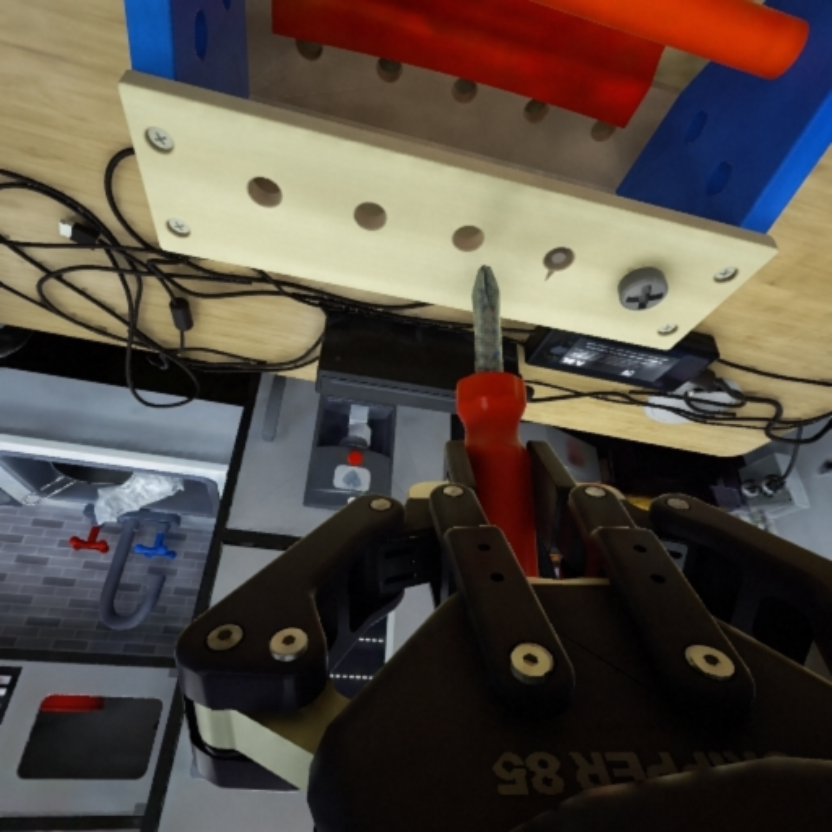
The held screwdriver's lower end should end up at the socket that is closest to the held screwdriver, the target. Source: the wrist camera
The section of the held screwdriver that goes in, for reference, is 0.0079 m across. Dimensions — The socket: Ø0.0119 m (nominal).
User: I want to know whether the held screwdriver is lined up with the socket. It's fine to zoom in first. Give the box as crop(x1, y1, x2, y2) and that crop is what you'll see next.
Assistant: crop(400, 180, 570, 350)
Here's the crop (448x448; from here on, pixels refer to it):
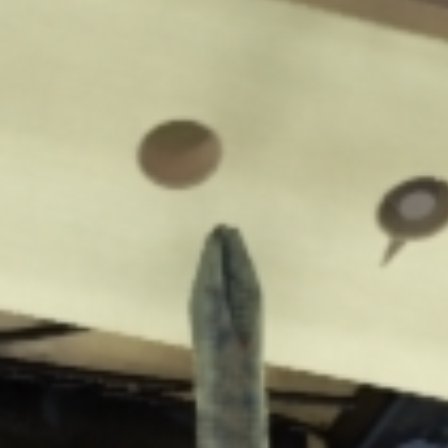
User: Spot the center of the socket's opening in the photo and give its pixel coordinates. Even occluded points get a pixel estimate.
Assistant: (179,155)
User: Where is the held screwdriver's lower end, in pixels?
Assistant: (223,232)
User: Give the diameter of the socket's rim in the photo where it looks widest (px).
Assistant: 79 px
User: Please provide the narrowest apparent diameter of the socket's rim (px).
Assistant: 64 px
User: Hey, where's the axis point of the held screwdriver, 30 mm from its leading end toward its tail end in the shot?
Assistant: (230,405)
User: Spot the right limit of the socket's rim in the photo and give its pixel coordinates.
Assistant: (219,152)
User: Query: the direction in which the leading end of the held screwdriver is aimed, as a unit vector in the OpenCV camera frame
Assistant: [0.02, -0.93, 0.36]
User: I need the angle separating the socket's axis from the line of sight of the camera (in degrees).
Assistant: 40°
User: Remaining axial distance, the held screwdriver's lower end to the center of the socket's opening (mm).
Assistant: 11.8 mm
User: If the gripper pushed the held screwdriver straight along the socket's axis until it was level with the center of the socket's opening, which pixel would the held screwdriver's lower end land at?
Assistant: (221,178)
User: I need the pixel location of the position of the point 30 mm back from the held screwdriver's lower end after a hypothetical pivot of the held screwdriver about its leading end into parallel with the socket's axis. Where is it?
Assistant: (230,384)
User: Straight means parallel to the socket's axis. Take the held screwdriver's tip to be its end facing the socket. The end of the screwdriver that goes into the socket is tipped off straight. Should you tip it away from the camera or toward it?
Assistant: away
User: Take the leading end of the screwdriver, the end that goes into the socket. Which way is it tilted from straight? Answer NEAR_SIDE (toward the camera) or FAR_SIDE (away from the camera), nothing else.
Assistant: NEAR_SIDE
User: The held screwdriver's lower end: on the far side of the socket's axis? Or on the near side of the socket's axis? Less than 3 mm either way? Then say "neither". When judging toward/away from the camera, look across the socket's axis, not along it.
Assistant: far side
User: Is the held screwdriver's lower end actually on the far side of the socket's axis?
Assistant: yes
